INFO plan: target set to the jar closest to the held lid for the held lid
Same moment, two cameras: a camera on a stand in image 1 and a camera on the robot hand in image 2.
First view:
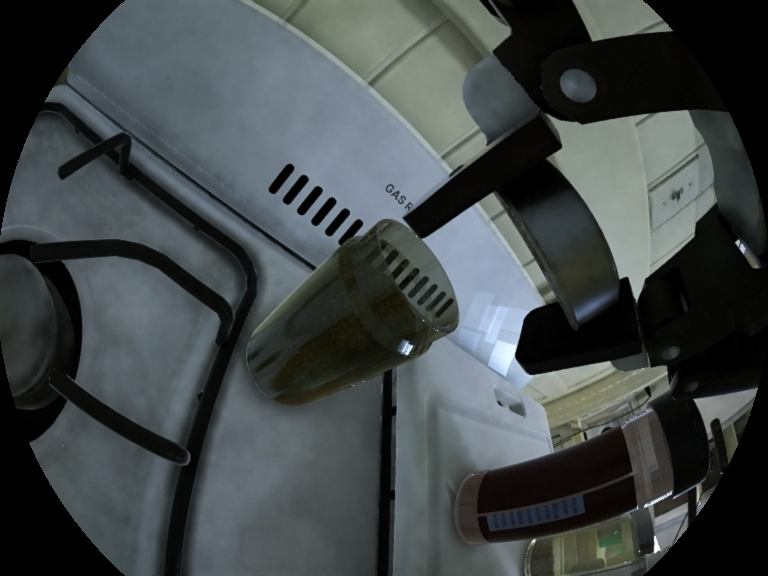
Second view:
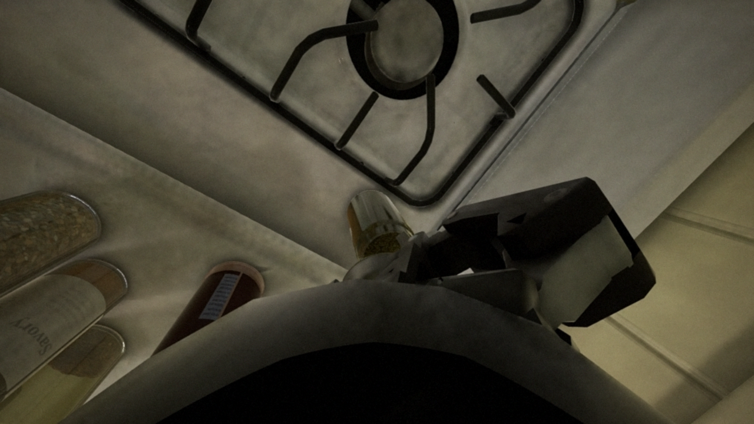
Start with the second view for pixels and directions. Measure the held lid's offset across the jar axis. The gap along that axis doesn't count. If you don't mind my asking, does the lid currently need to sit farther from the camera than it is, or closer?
farther
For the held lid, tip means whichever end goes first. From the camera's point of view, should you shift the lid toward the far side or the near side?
The far side
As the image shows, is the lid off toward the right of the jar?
No
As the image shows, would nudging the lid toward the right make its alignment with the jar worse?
No
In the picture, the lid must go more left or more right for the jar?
More right
